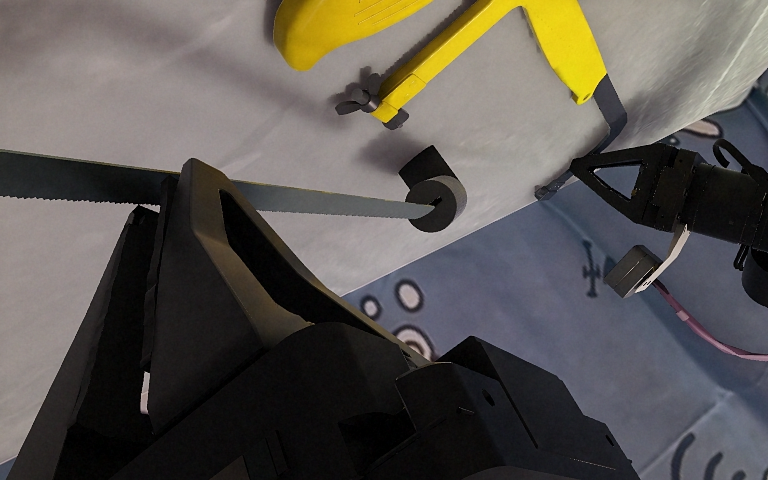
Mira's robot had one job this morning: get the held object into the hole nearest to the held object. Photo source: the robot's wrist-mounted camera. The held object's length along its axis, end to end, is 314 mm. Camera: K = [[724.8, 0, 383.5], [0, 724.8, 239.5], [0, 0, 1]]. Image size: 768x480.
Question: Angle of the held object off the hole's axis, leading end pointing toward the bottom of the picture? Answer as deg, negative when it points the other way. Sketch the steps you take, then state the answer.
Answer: Leading end at (427, 213)
50 mm back along its center line: (393, 209)
If it were straight, that would be at (409, 224)
The difference has a component of 13.5 px toward the top of the picture
At about 2.34 px/mm, that's 13.5 / 2.34 = 5.8 mm
Its tail end leans asin(5.8 / 50) = 7° that way, so its leading end points toward the bottom of the picture
So: +7
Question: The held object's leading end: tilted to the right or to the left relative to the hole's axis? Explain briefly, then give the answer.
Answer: Leading end at (427, 213)
50 mm back along its center line: (393, 209)
If it were straight, that would be at (409, 224)
The difference has a component of 16.9 px to the left
At about 2.31 px/mm, that's 16.9 / 2.31 = 7.3 mm
Its tail end leans asin(7.3 / 50) = 8° that way, so its leading end points to the right
So: Right
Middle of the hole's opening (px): (430, 206)
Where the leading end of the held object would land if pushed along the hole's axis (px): (435, 207)
